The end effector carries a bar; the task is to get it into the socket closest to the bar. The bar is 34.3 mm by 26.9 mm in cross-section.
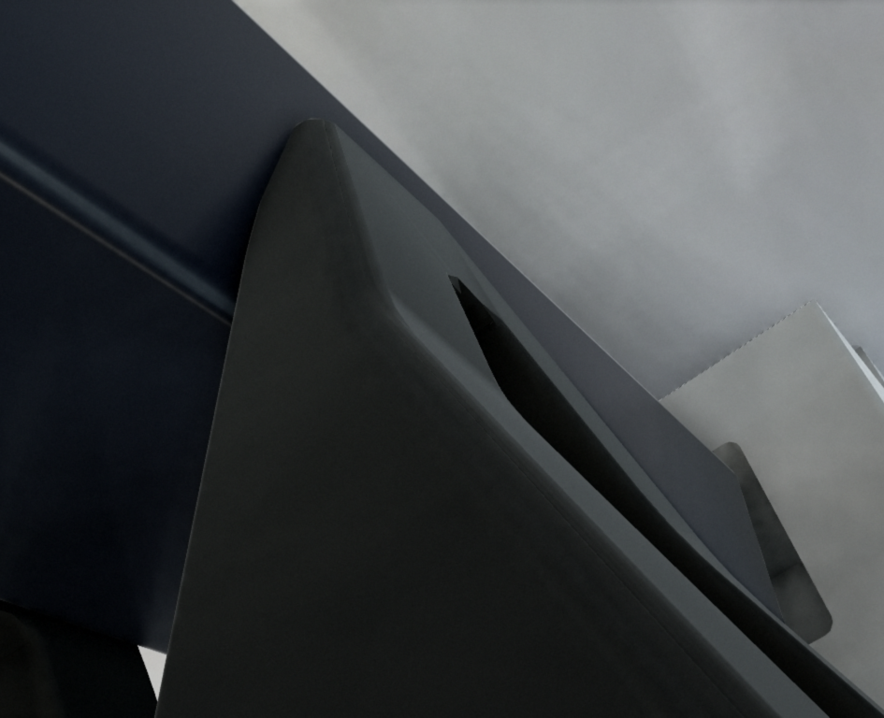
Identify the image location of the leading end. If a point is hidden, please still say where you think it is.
(636, 624)

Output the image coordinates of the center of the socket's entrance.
(659, 599)

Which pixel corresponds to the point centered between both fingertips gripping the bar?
(165, 326)

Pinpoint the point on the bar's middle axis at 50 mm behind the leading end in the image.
(377, 469)

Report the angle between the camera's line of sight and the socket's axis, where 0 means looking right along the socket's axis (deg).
32°

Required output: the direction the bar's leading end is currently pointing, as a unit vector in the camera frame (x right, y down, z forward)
[0.55, 0.43, 0.71]

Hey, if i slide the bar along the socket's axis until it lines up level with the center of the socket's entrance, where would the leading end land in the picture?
(655, 634)

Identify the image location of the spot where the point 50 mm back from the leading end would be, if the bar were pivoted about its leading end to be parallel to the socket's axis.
(363, 469)

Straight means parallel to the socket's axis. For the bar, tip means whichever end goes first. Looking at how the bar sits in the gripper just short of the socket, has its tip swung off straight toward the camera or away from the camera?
Its tip has swung 2° away from the camera.

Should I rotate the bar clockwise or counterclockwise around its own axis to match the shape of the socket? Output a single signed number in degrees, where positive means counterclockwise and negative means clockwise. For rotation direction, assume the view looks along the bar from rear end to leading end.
9

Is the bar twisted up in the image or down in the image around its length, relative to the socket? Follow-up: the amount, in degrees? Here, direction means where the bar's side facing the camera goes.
down, 9°

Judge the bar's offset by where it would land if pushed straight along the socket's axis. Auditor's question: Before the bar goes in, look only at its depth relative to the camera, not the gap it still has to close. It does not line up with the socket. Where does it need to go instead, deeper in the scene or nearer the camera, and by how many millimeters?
Deeper in the scene, 2 mm

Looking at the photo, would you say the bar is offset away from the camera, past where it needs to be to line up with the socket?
No
